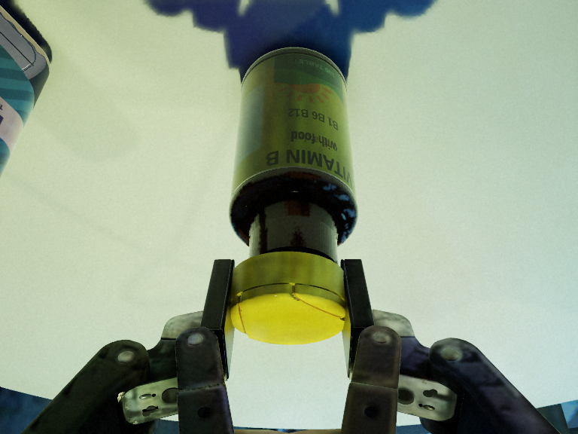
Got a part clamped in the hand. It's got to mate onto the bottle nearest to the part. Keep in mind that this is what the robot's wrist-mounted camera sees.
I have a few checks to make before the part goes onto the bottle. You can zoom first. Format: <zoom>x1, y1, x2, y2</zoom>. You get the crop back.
<zoom>190, 190, 380, 380</zoom>
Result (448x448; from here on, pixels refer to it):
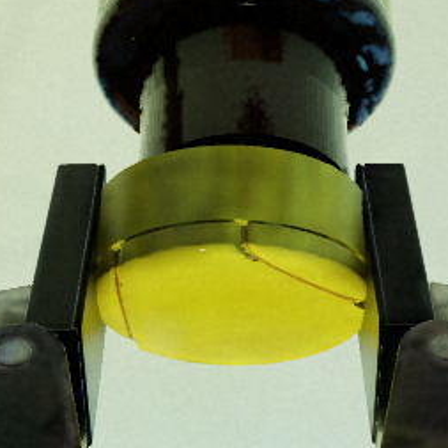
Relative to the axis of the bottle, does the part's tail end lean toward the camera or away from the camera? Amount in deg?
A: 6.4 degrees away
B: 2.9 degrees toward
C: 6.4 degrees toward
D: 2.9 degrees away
A
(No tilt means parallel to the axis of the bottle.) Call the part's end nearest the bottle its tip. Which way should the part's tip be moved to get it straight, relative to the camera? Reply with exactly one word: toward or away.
away
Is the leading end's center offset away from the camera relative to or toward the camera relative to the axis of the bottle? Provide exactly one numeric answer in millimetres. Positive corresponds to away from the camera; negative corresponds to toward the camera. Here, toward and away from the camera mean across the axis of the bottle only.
-1.1
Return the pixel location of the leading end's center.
(232, 211)
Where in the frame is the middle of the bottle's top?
(243, 197)
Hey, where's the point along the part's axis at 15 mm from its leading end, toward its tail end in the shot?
(231, 307)
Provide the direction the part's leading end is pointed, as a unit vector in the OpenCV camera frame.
[0.01, -0.84, 0.55]
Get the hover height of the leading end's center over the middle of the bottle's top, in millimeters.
3.2 mm
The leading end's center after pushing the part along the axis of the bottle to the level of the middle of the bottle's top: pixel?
(232, 193)
